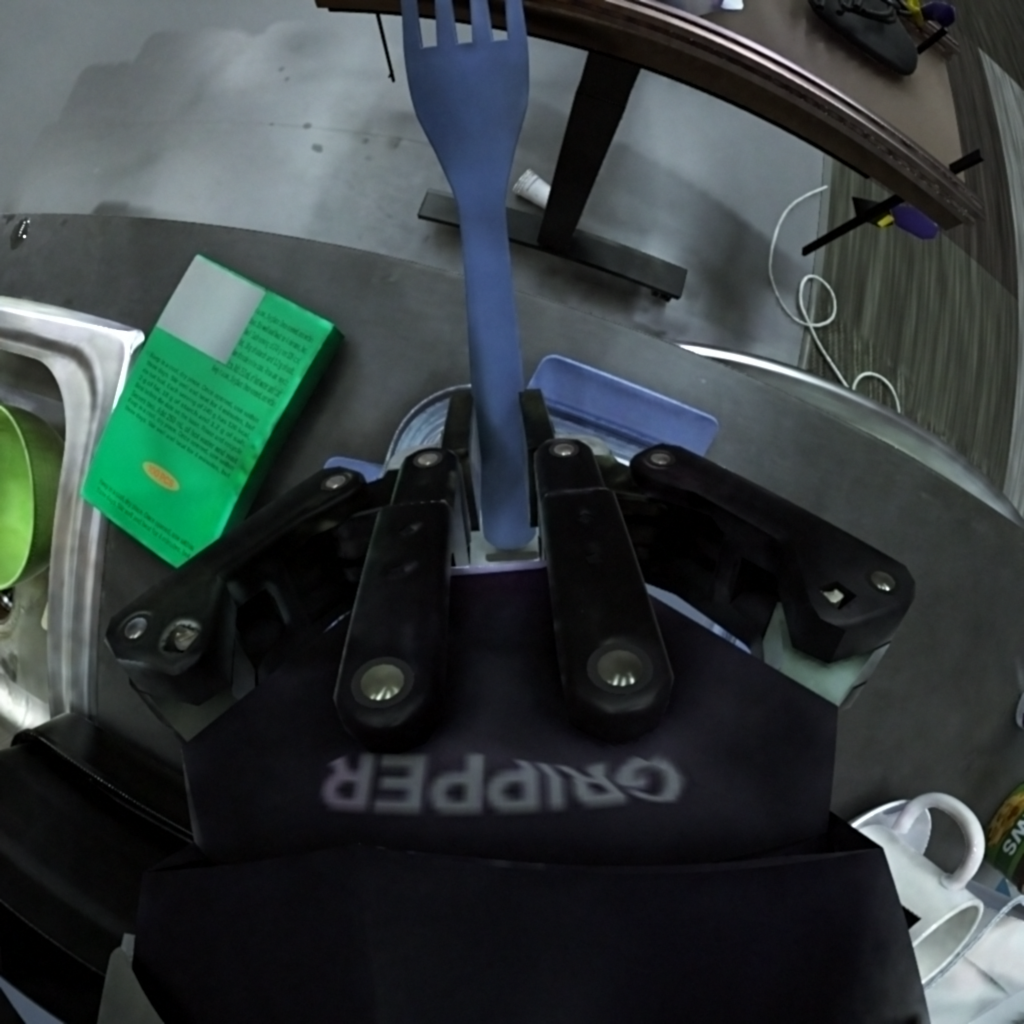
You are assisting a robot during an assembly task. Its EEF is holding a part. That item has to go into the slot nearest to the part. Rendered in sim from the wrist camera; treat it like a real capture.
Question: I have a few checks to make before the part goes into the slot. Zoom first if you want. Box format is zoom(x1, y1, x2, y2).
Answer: zoom(400, 410, 610, 620)
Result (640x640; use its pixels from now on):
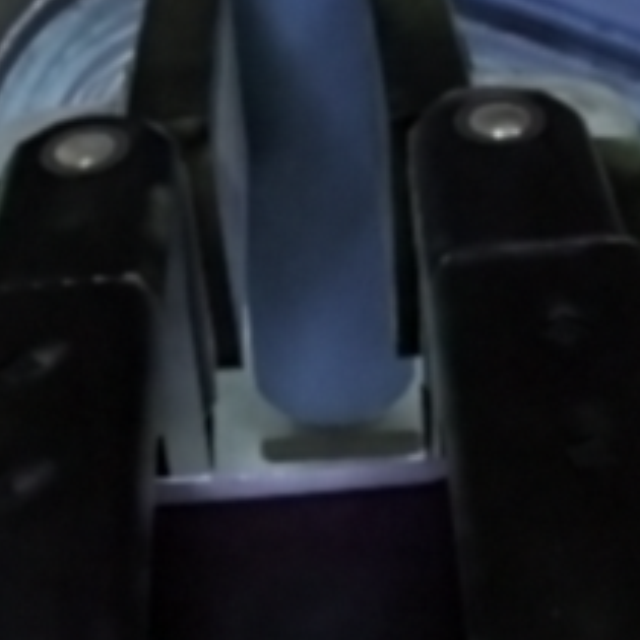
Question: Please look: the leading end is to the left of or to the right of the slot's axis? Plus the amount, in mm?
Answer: 0.1 mm left
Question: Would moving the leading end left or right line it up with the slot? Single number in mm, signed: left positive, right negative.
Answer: -0.1
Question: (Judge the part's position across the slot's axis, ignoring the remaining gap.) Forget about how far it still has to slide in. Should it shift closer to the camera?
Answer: Yes
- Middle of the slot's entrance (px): (341,446)
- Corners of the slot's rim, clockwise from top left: (258,438), (421,428), (425,454), (259,464)
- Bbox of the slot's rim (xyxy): [258, 428, 425, 464]
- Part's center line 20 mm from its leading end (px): (325,274)
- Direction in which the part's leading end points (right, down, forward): [0.07, 0.78, 0.62]
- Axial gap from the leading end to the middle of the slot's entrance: 2.6 mm
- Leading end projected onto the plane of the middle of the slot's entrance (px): (340,436)
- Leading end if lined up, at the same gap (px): (341,429)
